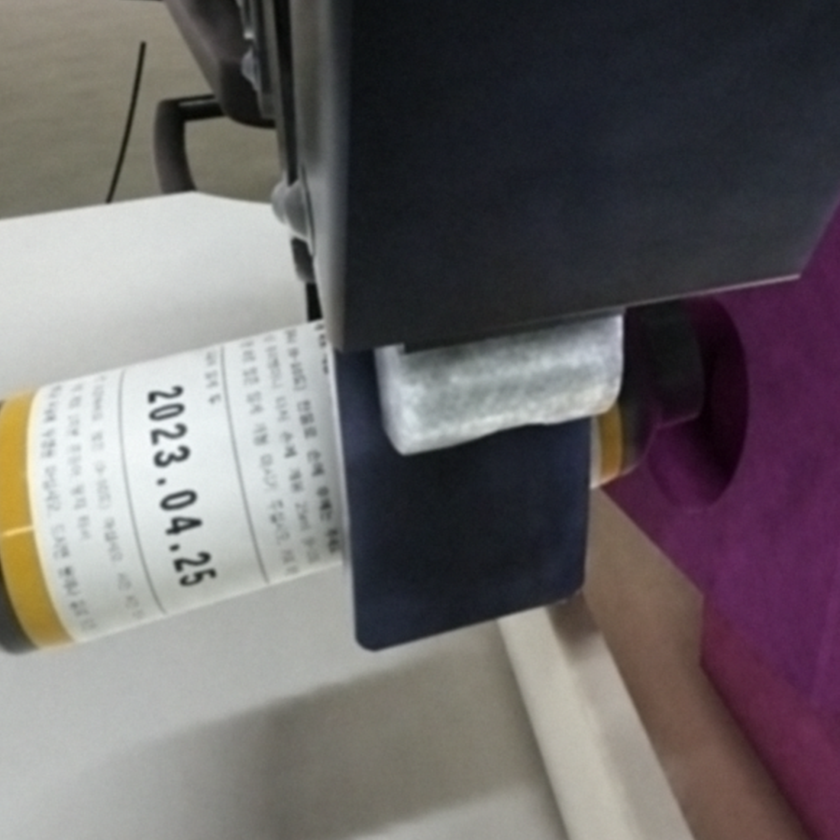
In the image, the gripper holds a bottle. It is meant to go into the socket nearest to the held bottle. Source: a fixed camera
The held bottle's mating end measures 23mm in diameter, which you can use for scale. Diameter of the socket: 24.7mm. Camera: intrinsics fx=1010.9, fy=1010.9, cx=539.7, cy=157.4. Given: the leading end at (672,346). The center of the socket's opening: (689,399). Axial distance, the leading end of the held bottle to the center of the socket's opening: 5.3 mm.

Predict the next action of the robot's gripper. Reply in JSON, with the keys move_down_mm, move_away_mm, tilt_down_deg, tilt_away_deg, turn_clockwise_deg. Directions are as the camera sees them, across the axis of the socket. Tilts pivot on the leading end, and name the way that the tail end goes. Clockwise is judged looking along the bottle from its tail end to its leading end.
{"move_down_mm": 5.7, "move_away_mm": 4.7, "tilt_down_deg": -19, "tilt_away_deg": -9, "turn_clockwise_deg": 0}
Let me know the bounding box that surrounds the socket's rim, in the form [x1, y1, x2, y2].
[640, 292, 748, 512]
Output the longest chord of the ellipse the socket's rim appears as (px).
220 px
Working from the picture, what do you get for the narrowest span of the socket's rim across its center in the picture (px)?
108 px
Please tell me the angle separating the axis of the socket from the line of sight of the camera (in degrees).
60°
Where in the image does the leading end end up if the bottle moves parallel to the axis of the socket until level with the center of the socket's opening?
(713,350)
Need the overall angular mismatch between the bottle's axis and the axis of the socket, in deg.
21°
